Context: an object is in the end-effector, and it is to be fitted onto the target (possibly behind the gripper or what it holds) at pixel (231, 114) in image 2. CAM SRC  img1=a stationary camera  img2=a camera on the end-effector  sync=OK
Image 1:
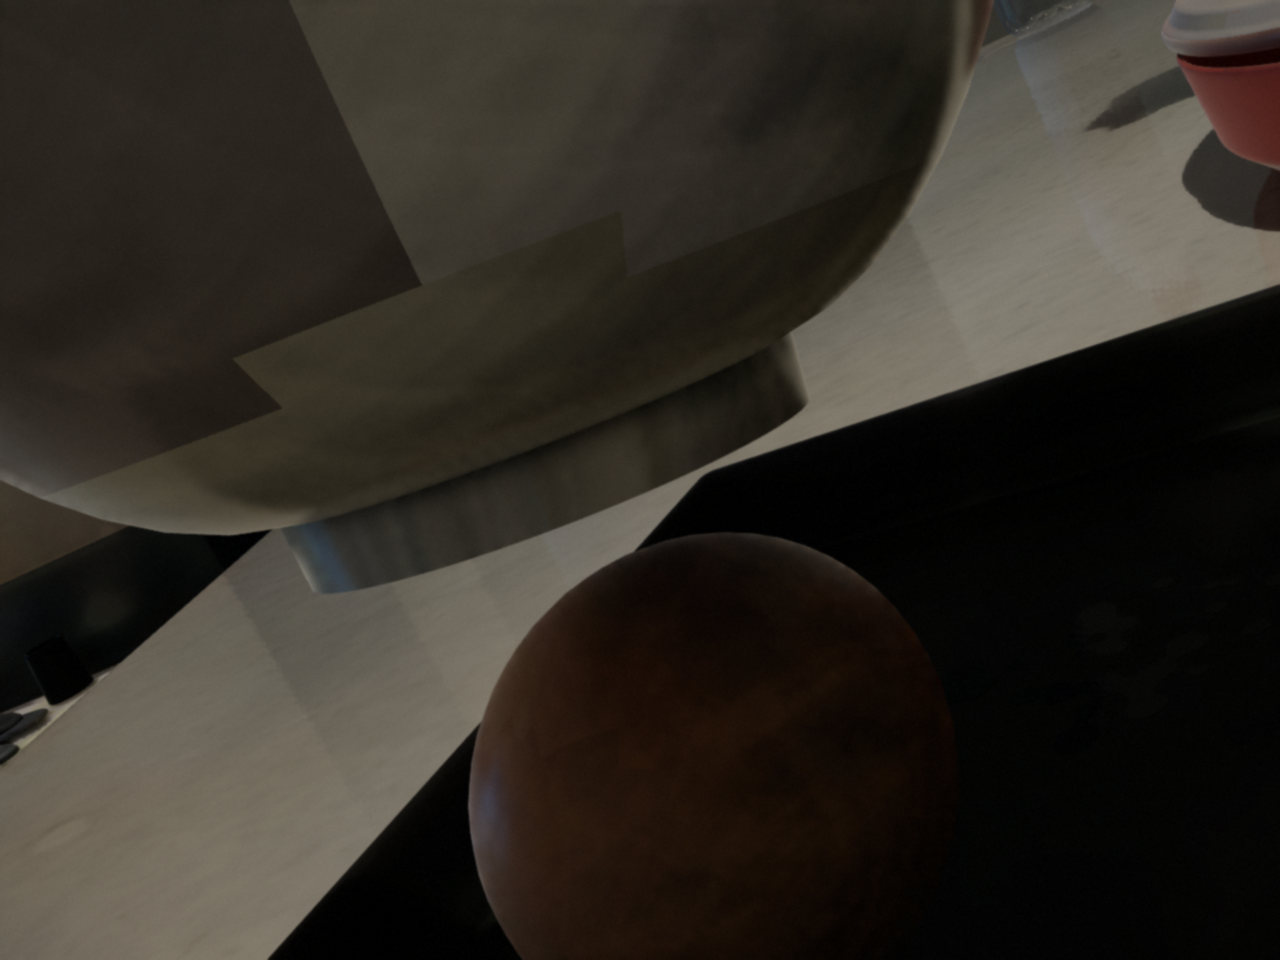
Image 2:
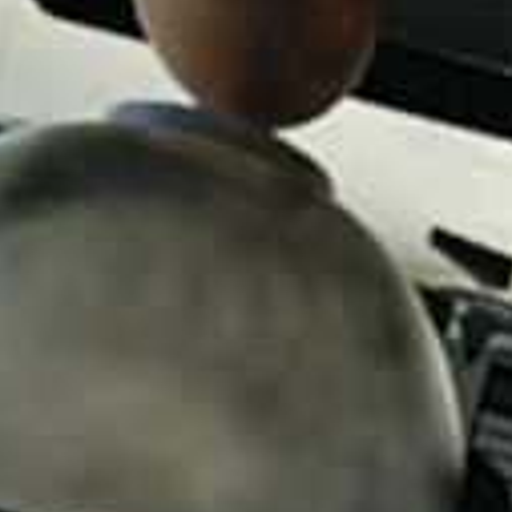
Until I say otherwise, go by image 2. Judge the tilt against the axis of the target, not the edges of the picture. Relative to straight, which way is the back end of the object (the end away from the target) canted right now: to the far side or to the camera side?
Camera side
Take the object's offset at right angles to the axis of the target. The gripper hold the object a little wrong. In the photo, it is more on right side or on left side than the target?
Right side
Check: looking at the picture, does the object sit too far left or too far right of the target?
Too far right
